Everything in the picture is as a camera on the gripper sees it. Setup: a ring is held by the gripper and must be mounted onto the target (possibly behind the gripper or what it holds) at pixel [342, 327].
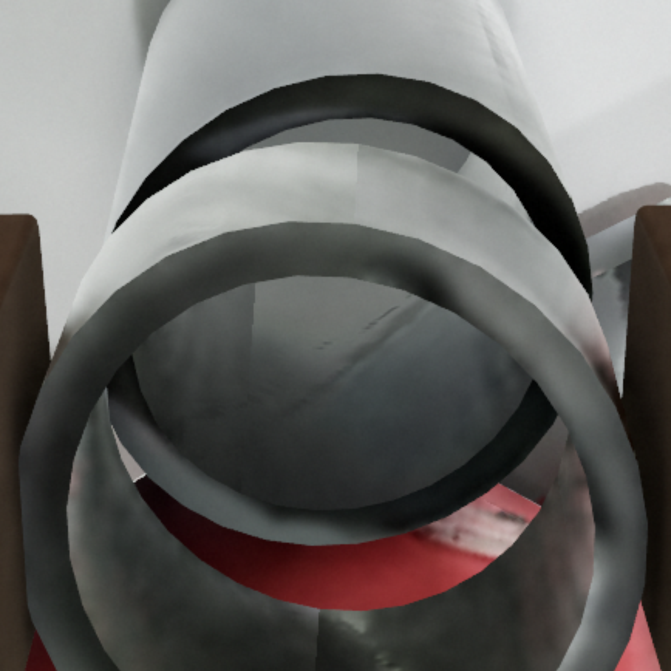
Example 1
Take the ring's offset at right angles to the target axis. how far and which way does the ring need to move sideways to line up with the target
1 mm right
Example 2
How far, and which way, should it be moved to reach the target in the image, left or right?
1 mm right
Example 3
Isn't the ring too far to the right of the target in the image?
No
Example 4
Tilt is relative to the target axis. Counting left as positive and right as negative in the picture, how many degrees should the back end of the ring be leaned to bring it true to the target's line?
-2.3°
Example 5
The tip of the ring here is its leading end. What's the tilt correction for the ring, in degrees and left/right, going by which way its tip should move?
2.3° left
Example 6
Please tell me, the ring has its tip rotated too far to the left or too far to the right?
Too far to the right.
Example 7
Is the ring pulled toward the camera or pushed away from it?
pushed
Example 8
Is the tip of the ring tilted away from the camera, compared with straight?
Yes
